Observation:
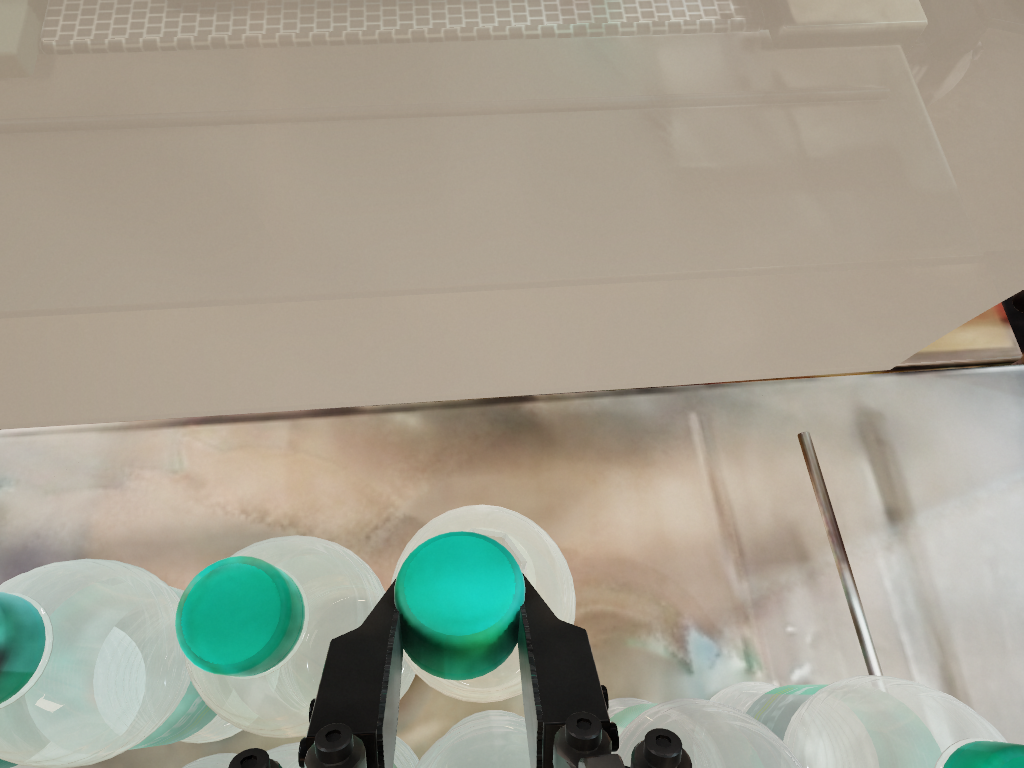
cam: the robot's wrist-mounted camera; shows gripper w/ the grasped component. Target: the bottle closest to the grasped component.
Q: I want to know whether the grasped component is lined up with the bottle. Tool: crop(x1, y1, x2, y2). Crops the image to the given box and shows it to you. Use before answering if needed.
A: crop(260, 388, 640, 768)
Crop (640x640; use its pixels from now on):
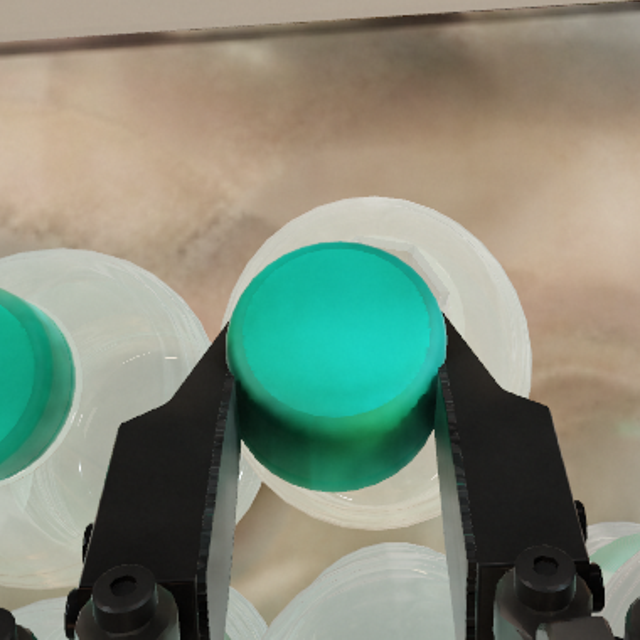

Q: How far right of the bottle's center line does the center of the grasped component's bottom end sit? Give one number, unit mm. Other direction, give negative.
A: -5.4

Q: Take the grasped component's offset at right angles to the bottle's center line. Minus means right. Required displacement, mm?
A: -5.4 mm

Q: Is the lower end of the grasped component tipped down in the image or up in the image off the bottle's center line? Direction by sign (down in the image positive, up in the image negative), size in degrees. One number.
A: 22

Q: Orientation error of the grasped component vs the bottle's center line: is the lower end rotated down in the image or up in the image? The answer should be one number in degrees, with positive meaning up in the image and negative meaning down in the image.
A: -22

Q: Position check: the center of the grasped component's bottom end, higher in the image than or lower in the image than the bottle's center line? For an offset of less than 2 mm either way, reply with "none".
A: lower

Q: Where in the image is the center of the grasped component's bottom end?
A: [337, 389]

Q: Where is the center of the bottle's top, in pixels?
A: [374, 311]

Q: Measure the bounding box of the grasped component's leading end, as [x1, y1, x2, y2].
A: [232, 298, 440, 493]

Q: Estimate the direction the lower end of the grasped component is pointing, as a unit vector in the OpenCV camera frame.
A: [-0.05, 0.71, 0.71]

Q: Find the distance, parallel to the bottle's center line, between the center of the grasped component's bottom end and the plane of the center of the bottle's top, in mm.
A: Hard to tell from nearly end-on: about 3 to 24 mm. A side view would settle it.

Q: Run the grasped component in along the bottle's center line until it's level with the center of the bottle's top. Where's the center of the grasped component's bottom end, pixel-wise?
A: [339, 399]

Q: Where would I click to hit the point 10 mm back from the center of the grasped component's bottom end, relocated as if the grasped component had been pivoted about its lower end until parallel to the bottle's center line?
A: [335, 383]
